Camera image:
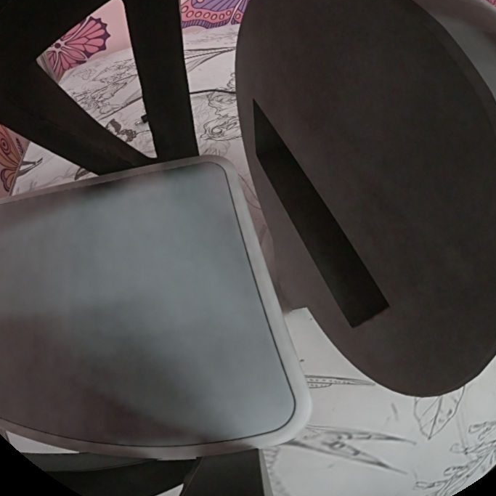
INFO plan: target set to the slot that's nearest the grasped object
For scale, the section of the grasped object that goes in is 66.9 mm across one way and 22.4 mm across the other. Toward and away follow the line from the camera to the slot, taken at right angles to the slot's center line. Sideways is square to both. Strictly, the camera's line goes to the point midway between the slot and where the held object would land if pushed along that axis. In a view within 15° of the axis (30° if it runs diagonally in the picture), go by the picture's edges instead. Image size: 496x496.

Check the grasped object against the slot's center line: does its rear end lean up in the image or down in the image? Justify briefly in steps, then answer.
Leading end at (265, 282)
50 mm back along its center line: (70, 310)
If it were straight, that would be at (77, 332)
The difference has a component of 23.2 px up in the image
At about 3.99 px/mm, that's 23.2 / 3.99 = 5.8 mm
Its rear end leans asin(5.8 / 50) = 7° that way, so its leading end points down in the image
Answer: up
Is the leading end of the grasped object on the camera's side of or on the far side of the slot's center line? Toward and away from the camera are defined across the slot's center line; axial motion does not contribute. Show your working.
Leading end at (265, 282), slot at (300, 206)
Gap along the axis ≈ 17.6 mm
Pushed straight in, it lands at (331, 253)
Its miss has a component of 11.0 px towards the camera
Scale that way ≈ 1.31 px/mm
Offset = 11.0 / 1.31 = 8.4 mm
Answer: camera's side
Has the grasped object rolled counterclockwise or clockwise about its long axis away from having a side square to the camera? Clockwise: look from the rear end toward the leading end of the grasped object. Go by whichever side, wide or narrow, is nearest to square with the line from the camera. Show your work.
Across its leading end, its midline runs from (235, 183) to (308, 406)
Square to the camera, that would run from (234, 166) to (300, 396)
So it's rolled about 16° counterclockwise
Answer: counterclockwise
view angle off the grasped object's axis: 83 degrees
